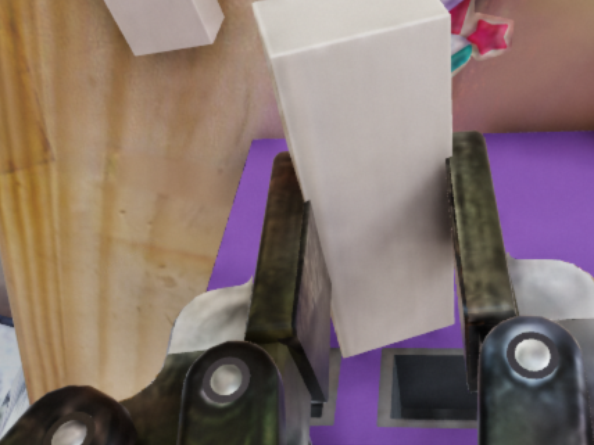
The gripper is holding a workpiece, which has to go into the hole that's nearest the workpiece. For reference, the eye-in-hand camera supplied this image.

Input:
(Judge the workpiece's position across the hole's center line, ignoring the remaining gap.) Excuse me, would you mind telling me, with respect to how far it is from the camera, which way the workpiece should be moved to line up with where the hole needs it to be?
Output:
Nearer the camera
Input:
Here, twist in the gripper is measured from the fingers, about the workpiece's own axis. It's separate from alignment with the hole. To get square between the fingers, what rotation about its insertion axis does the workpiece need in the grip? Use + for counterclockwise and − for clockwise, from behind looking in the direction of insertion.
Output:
-16°
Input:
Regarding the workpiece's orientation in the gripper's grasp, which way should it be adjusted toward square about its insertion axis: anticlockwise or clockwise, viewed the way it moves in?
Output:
Clockwise
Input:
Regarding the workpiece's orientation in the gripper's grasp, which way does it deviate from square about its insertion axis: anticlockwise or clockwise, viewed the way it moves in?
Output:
Anticlockwise
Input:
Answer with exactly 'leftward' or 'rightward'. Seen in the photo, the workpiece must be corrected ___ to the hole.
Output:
rightward
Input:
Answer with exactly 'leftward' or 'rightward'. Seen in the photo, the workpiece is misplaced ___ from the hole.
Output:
leftward
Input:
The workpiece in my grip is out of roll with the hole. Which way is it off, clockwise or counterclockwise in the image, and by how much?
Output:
Counterclockwise, by 20°.
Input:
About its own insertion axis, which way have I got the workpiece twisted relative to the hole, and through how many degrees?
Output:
Counterclockwise, through 20 degrees.
